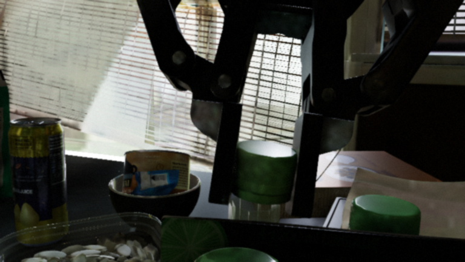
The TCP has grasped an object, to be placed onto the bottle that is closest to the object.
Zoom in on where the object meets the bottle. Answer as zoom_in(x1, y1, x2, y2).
zoom_in(210, 130, 310, 230)
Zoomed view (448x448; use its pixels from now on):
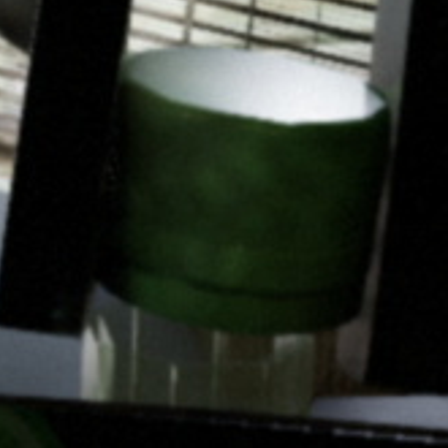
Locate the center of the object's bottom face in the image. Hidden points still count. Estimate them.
(225, 276)
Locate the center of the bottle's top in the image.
(197, 326)
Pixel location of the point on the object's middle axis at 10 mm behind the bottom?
(241, 168)
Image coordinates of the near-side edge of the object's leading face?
(223, 333)
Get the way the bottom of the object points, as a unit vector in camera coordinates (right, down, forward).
[-0.12, 0.97, 0.22]
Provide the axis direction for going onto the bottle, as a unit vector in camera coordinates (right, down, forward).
[-0.03, 0.98, 0.18]
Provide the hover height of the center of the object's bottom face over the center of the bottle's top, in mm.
5.6
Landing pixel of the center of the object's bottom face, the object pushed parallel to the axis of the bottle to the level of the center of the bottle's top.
(222, 337)
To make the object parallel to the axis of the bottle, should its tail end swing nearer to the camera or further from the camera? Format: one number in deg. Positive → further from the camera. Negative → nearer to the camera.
2
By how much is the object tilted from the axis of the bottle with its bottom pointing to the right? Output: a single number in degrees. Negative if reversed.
-5
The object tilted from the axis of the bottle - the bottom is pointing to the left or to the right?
Left
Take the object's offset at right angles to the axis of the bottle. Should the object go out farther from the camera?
Yes
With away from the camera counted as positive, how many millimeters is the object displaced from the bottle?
-2.3 mm
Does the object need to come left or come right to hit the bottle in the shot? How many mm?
Left, 2.2 mm
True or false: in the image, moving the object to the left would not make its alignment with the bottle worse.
True
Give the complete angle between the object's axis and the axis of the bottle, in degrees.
6
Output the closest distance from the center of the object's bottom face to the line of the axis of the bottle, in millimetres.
3.2
